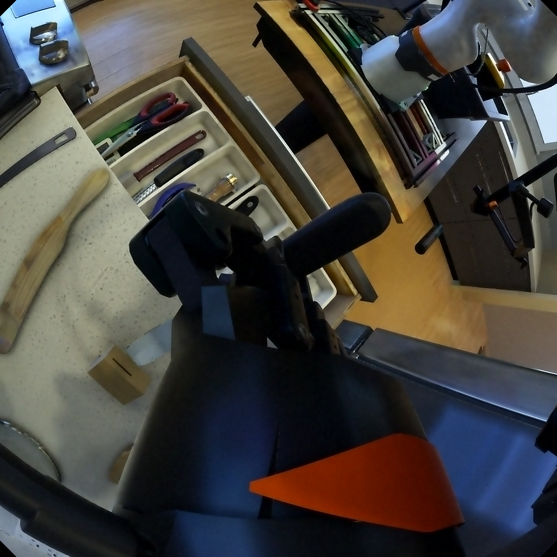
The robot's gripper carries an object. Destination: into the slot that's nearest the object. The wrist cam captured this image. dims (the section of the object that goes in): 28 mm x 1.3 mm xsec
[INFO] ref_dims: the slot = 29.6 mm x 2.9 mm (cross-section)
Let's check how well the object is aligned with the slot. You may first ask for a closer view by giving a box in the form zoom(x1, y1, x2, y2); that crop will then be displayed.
zoom(90, 280, 190, 380)
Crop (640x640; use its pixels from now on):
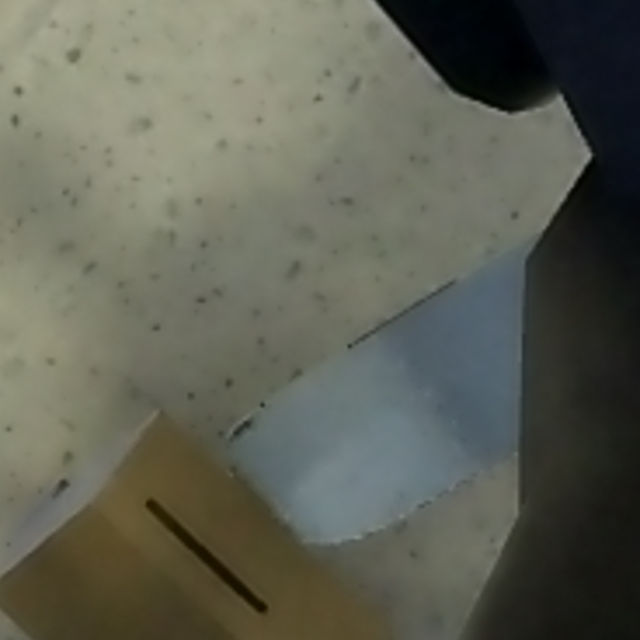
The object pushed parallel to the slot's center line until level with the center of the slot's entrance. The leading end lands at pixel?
(208,542)
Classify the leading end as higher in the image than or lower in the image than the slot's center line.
Higher
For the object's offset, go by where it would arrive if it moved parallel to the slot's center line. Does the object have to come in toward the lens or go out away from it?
in
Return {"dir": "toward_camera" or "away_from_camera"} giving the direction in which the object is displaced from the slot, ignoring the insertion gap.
{"dir": "away_from_camera"}
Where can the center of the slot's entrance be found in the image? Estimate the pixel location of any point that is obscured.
(207,557)
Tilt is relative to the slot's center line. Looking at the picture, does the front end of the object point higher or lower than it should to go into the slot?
higher
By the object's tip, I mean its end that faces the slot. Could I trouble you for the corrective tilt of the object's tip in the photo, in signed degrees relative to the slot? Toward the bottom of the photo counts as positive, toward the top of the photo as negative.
+2°
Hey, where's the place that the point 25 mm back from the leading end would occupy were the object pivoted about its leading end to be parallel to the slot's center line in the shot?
(333,451)
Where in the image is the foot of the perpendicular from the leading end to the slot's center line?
(255,523)
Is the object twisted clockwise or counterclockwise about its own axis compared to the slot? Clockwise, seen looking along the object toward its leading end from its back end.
Clockwise
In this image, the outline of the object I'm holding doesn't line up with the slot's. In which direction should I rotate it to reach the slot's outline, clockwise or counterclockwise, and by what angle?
Counterclockwise, 4°.
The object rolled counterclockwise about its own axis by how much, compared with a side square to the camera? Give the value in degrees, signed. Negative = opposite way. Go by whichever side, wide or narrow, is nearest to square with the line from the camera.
14
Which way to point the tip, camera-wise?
Toward the camera.
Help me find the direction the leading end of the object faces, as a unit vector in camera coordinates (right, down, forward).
[-0.81, 0.48, 0.34]
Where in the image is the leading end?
(255,507)
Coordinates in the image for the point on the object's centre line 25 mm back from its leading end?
(324,463)
